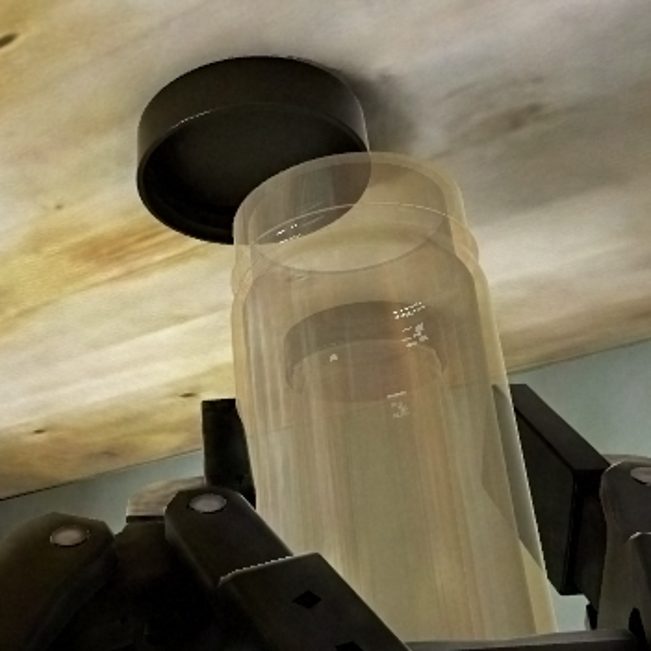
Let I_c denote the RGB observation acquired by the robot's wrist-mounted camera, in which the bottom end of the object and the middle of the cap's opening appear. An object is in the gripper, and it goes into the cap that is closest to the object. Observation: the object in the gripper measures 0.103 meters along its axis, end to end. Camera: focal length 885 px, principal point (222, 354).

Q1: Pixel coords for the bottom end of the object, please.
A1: (346, 221)

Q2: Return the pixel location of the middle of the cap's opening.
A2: (253, 183)

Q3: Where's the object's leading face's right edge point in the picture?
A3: (461, 208)

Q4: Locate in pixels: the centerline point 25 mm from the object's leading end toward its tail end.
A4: (361, 336)

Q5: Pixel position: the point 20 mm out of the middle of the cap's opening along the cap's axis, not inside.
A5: (259, 264)

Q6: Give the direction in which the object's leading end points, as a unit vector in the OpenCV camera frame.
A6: [-0.05, -0.91, 0.41]

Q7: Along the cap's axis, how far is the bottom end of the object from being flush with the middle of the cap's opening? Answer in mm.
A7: 15.3 mm

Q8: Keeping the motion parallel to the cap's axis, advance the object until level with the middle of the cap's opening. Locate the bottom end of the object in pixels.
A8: (338, 158)

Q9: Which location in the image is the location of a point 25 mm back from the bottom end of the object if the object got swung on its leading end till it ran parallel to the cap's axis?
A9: (359, 335)

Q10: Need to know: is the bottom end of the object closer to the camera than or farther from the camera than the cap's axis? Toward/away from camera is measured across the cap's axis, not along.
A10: closer

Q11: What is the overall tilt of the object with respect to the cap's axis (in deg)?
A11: 1.0
